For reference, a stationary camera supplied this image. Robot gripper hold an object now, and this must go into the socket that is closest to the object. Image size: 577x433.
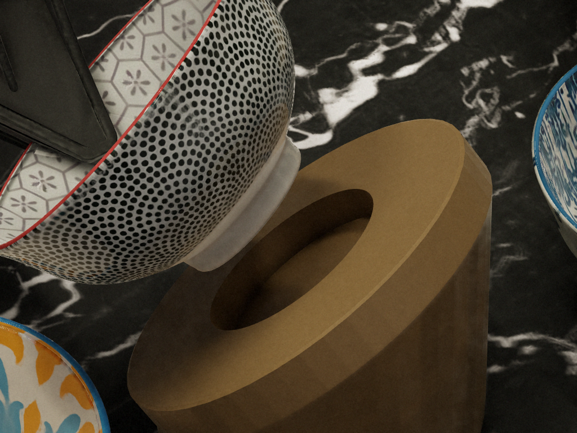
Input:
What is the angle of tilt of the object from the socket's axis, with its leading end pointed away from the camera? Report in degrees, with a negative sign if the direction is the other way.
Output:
-3
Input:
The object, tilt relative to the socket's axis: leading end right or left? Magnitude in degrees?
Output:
Right, 11°
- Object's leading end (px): (250, 211)
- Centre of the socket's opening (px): (290, 258)
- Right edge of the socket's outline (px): (369, 193)
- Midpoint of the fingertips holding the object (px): (68, 173)
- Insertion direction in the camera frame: [0.60, 0.73, 0.33]
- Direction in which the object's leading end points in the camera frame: [0.74, 0.61, 0.27]
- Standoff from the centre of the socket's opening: 20.6 mm
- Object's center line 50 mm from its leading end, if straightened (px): (150, 90)
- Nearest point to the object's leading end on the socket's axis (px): (250, 210)
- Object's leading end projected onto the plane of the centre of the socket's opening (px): (290, 259)
